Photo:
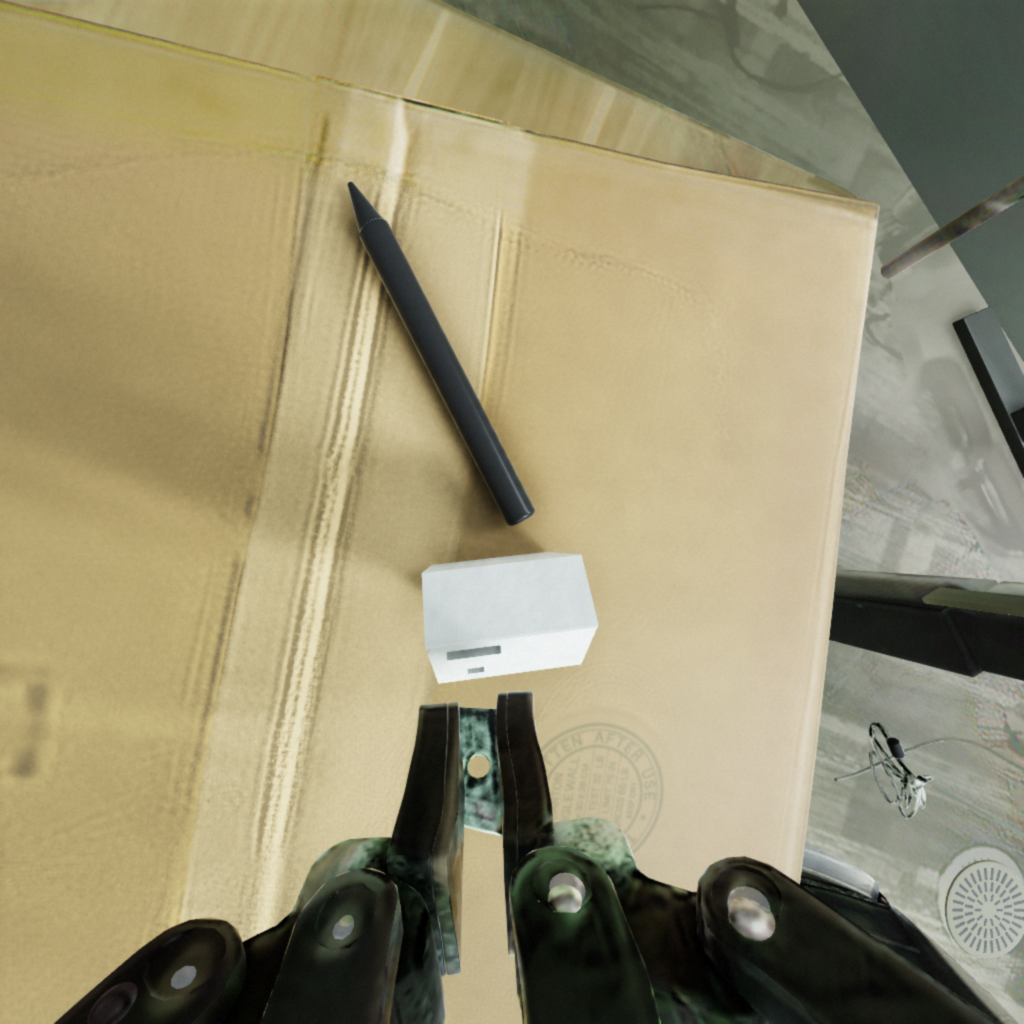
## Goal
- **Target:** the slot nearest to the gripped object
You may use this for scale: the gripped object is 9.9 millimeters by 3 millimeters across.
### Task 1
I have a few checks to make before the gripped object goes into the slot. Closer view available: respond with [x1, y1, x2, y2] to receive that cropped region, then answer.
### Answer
[300, 570, 610, 880]
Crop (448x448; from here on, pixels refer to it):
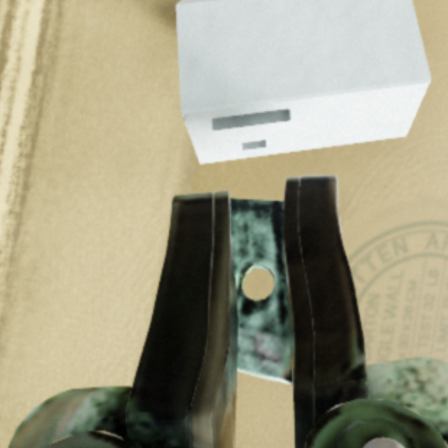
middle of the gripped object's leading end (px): [255, 197]
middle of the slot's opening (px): [251, 119]
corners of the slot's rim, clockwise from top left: [209, 118], [290, 108], [290, 120], [212, 130]
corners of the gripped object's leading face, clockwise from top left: [223, 196], [286, 191], [286, 198], [225, 203]
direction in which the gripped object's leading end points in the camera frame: [-0.08, -0.78, 0.62]
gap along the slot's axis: 11.8 mm
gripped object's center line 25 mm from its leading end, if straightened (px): [274, 383]
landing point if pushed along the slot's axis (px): [248, 123]
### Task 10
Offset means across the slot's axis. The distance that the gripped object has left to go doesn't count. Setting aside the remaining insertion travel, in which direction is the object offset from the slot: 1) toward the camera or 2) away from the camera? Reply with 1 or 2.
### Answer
2
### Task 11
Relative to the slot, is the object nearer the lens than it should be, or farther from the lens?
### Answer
Farther
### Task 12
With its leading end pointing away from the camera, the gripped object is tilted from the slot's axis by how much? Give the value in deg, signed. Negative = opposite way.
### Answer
5
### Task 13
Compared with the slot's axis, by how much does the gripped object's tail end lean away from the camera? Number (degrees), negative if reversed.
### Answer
-5
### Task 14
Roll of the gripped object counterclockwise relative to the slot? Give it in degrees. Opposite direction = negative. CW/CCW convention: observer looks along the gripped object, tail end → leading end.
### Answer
1
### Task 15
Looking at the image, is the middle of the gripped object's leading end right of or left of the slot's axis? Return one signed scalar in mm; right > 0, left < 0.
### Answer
-0.5
